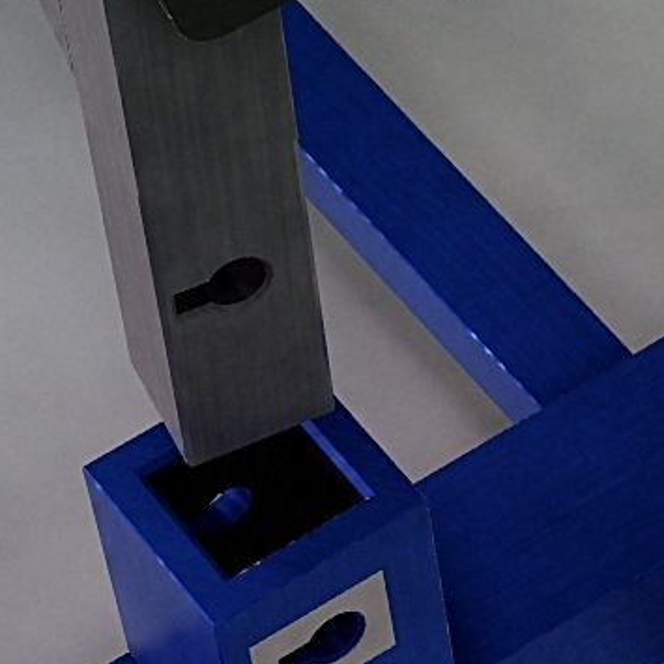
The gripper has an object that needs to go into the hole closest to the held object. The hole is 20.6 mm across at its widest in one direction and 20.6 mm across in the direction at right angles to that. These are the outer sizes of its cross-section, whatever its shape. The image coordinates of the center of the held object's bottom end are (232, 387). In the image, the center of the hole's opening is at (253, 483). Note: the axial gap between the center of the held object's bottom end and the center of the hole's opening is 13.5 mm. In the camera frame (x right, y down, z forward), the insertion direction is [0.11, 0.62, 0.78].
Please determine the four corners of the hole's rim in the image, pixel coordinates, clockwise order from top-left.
(138, 471), (279, 390), (369, 494), (226, 578)
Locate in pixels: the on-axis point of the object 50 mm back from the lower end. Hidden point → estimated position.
(187, 115)
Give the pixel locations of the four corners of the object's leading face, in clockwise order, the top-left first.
(128, 361), (274, 304), (338, 413), (189, 472)
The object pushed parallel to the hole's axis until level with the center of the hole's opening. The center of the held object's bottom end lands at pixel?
(246, 454)
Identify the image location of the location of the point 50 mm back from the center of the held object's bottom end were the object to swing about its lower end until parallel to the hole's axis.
(176, 117)
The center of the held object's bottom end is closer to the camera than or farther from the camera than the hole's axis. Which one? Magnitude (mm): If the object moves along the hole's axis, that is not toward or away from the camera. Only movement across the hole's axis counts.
farther, 4.8 mm
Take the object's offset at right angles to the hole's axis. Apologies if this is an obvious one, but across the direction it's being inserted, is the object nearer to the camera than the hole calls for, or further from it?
further
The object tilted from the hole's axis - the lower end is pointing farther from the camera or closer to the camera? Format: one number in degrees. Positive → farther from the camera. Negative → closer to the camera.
-0.1
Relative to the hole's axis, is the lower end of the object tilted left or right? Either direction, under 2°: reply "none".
none
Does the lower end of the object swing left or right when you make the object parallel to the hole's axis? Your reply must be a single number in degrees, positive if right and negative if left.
1.5
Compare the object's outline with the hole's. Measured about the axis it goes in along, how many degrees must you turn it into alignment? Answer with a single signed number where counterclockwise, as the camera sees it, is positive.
+9.2 degrees
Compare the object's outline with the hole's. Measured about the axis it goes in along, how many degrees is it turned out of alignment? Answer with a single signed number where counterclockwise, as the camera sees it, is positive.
-9.2 degrees
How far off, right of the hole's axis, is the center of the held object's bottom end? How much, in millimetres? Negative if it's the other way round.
0.0
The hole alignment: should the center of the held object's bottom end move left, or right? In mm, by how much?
0.0 mm
